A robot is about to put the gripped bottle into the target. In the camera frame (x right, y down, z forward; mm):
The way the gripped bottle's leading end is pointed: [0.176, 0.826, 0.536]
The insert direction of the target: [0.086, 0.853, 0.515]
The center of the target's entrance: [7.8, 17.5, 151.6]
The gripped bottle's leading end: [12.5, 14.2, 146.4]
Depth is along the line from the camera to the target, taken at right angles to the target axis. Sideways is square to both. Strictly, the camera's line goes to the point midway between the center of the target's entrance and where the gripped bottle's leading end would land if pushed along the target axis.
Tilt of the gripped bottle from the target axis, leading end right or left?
right

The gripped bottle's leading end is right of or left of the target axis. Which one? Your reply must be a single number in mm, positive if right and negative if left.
5

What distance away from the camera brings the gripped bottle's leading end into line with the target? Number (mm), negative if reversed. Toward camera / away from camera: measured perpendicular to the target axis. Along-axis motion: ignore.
3

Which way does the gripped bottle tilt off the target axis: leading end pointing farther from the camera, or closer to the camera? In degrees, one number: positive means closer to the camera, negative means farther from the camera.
-2
